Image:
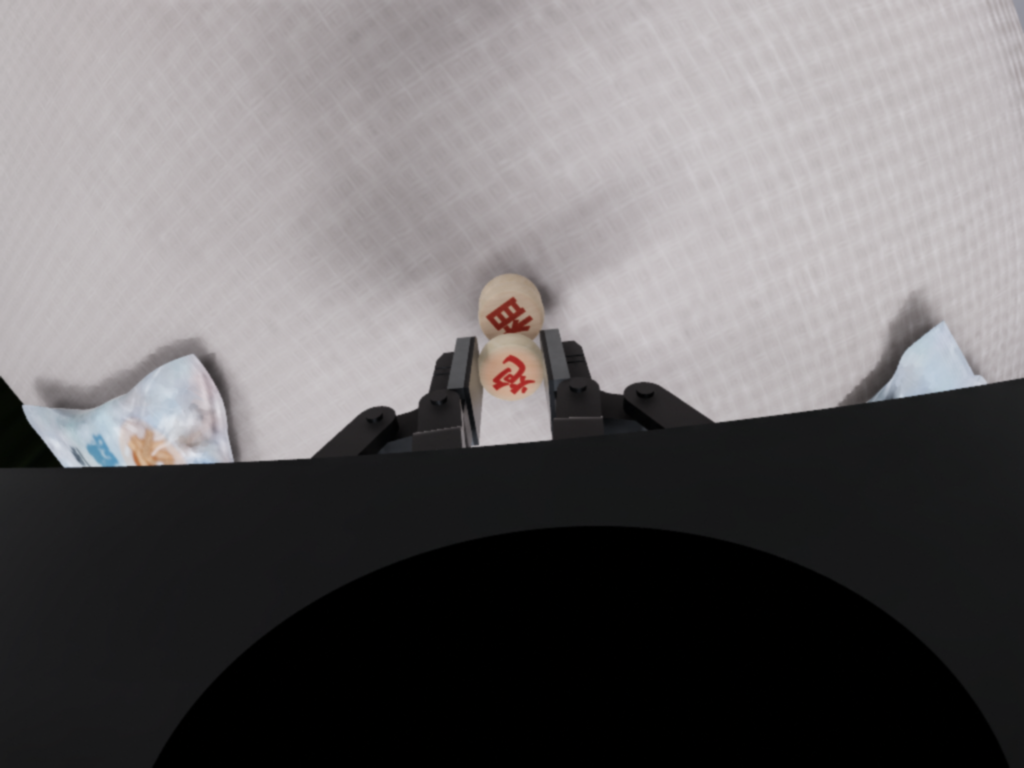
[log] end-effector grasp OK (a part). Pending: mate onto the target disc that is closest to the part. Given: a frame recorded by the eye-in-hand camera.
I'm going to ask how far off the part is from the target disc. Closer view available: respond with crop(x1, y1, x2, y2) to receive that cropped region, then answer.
crop(440, 240, 620, 420)
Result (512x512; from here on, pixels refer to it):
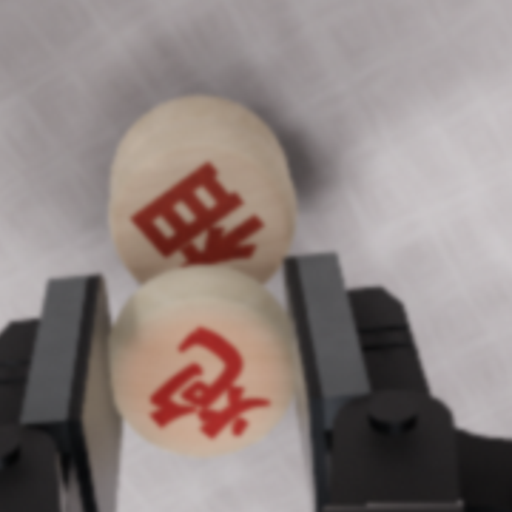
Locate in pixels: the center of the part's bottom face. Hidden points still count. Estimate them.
(202, 341)
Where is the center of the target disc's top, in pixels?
(201, 230)
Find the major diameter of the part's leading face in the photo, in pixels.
180
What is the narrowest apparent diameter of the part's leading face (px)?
156
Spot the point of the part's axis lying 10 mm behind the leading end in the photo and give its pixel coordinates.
(203, 380)
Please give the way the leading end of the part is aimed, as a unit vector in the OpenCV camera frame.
[-0.02, -0.53, 0.85]
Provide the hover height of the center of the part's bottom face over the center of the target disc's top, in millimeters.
3.2
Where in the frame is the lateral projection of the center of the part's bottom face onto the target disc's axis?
(199, 241)
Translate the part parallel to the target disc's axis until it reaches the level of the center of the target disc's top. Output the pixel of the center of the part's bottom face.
(203, 329)
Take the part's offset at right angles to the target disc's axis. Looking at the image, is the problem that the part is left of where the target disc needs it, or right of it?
It's right of it.
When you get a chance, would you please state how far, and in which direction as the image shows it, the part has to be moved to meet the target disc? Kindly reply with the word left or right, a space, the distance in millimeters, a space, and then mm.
left 1.6 mm
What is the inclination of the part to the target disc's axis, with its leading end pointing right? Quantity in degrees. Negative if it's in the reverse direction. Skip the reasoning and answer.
-4
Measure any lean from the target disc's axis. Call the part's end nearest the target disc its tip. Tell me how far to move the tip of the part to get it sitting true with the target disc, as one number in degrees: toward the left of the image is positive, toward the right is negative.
-4°
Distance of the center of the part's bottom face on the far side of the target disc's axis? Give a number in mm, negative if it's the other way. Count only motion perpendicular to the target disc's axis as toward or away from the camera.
14.3
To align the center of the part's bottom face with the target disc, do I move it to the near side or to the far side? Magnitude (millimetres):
14.3 mm to the near side
